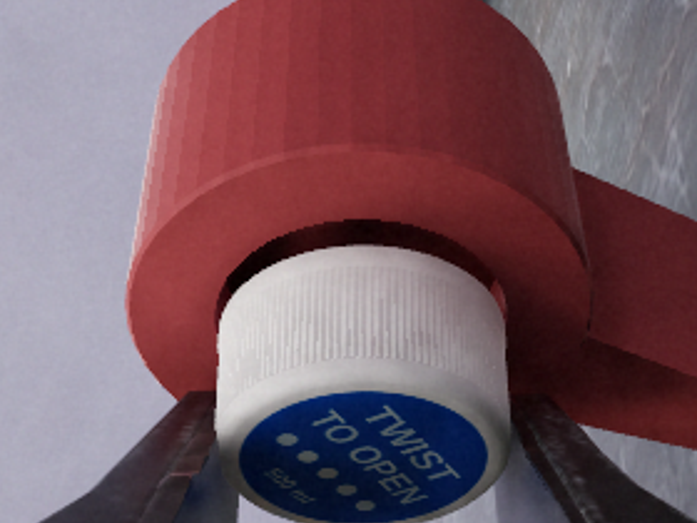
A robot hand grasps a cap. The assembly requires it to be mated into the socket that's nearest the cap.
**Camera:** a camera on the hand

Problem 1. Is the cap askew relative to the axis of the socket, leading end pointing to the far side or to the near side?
near side
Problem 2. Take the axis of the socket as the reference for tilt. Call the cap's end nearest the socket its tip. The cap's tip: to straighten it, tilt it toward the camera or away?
Away, by 3.8°.
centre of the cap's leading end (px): [362, 337]
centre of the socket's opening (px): [361, 324]
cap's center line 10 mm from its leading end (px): [363, 415]
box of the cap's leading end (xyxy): [219, 244, 503, 416]
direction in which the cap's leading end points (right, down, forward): [-0.03, -0.76, 0.65]
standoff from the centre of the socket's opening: 2 mm
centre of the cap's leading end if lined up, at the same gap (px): [361, 338]
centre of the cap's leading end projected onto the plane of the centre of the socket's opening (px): [362, 323]
